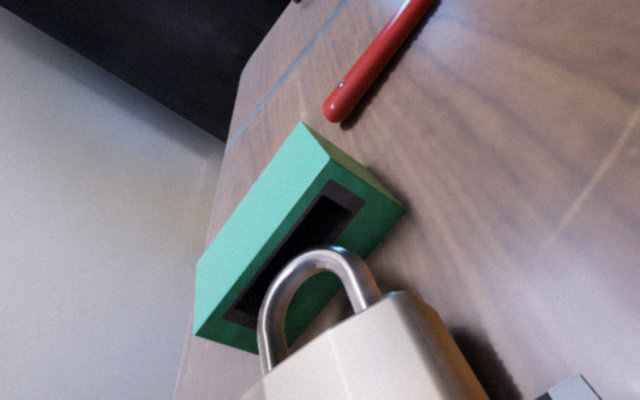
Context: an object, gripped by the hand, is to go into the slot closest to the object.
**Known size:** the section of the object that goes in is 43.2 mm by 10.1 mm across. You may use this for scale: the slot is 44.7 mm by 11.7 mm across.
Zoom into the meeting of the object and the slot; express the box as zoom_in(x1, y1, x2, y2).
zoom_in(110, 20, 490, 400)
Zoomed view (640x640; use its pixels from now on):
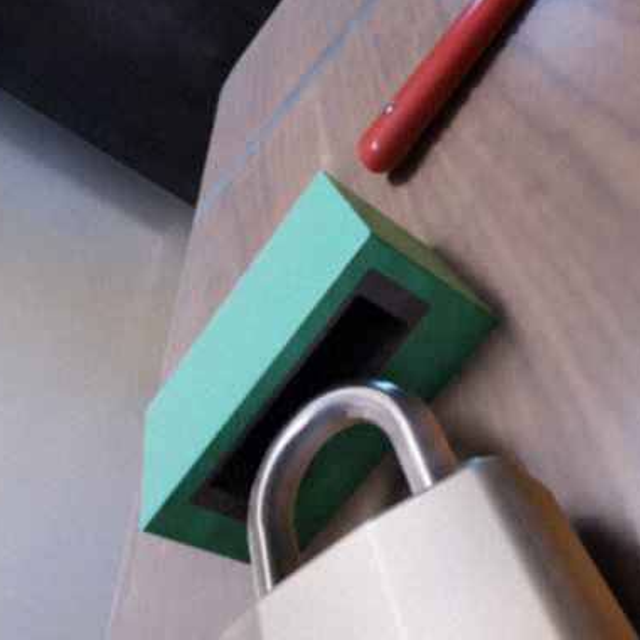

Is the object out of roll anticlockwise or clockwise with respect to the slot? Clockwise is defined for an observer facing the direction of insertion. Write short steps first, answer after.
Across its leading end, its midline runs from [285, 426] to [346, 377]
Matched to the slot, that would run from [289, 428] to [341, 374]
So it's rolled about 9° clockwise
Answer: clockwise

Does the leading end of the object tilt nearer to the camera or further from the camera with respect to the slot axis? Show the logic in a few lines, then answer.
If it were straight, the object would be seen about 38° from end-on
It's seen about 49° from end-on
Its back end leans 49 - 38 = 11° further from the camera, so its leading end points nearer to the camera
Answer: nearer

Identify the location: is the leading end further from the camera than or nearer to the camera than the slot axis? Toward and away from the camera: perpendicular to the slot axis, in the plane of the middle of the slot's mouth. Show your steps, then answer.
Leading end at [315, 402], slot at [306, 406]
Gap along the axis ≈ 2.2 mm
Pushed straight in, it lands at [312, 395]
Its miss has a component of 9.0 px nearer to the camera
Scale that way ≈ 4.55 px/mm
Offset = 9.0 / 4.55 = 2.0 mm
Answer: nearer

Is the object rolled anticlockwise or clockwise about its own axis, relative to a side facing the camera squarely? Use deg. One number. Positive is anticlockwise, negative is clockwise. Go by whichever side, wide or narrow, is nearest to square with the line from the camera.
30

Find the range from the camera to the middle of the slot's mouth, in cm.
11.1 cm

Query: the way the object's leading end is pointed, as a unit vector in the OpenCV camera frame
[-0.26, -0.61, 0.75]
